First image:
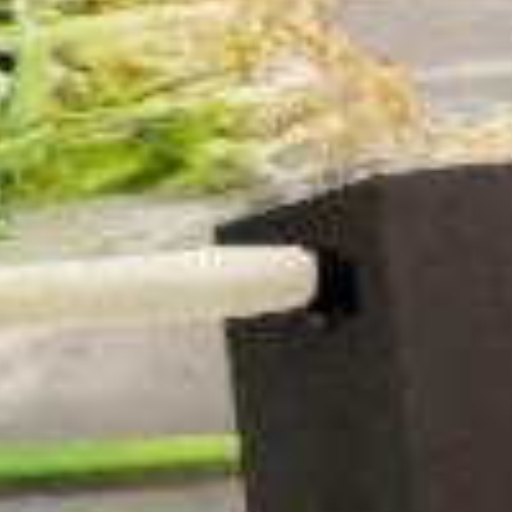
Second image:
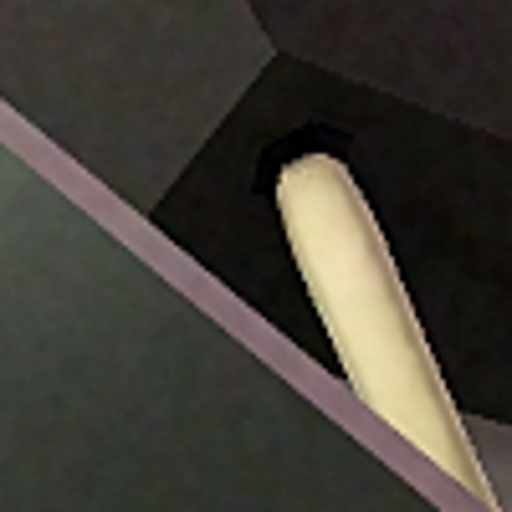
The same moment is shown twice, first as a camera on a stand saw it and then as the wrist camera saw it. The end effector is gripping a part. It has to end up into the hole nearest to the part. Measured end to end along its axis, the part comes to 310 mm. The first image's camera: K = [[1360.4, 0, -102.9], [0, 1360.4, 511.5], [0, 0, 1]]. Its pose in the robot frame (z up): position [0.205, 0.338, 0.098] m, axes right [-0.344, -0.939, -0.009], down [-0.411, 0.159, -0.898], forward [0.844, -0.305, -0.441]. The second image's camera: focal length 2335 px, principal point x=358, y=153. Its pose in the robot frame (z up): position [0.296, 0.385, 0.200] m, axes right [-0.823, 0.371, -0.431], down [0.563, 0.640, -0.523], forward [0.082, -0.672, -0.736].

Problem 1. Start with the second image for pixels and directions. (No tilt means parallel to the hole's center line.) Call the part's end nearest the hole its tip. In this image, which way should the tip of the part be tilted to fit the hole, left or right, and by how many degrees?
Left, 4 degrees

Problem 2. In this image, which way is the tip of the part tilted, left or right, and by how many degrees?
Right, 4 degrees

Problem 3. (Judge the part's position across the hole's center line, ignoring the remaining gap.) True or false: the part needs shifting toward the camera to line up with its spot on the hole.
False

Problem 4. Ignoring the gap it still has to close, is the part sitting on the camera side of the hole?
Yes
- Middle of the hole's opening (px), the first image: x=329, y=291
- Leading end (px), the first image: x=312, y=275
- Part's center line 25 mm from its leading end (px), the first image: x=82, y=294
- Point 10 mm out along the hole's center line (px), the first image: x=244, y=302
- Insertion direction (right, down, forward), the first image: [0.94, -0.16, 0.31]
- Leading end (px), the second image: x=304, y=168
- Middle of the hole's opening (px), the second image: x=302, y=163
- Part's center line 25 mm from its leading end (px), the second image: x=400, y=390
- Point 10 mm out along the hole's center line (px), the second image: x=345, y=242
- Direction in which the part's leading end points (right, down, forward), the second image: [-0.31, -0.67, 0.68]
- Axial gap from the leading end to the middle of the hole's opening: 2.5 mm
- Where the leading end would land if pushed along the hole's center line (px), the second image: x=294, y=149
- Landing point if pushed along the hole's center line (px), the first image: x=333, y=272
